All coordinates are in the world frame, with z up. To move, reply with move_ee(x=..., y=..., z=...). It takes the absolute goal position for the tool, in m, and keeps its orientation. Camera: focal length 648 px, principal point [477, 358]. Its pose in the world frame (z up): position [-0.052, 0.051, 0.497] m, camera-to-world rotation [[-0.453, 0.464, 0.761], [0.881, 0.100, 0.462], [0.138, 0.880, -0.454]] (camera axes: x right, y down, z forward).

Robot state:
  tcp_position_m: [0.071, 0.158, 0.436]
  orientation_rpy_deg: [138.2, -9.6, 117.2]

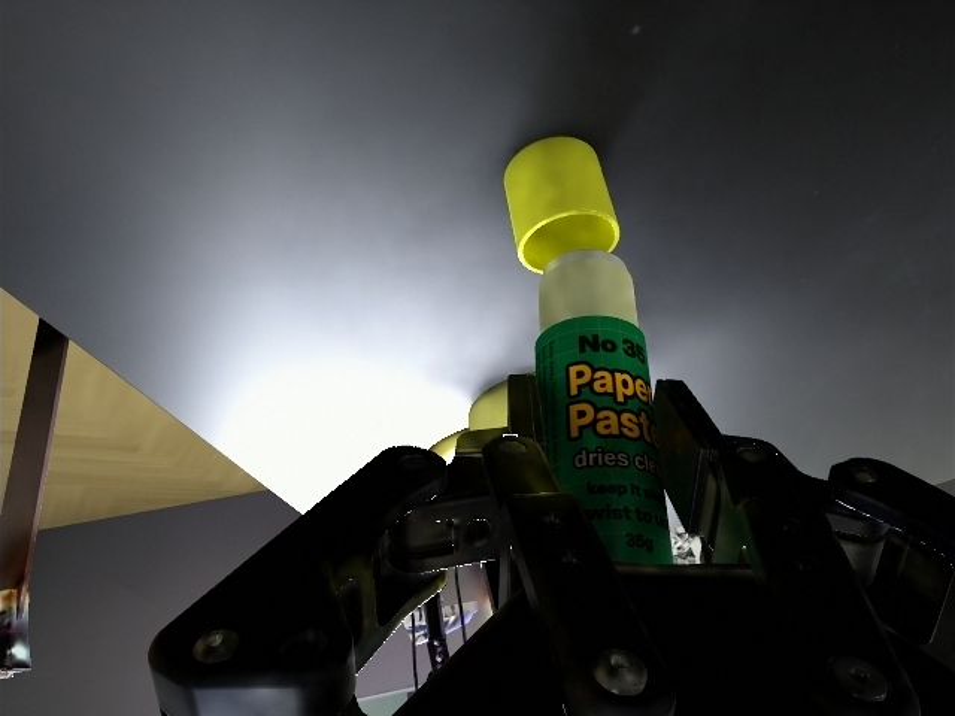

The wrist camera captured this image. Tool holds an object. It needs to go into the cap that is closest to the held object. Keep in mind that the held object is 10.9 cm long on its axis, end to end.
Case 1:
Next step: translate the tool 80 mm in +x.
move_ee(x=0.151, y=0.158, z=0.436)
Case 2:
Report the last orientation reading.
[138.2, -9.6, 117.2]
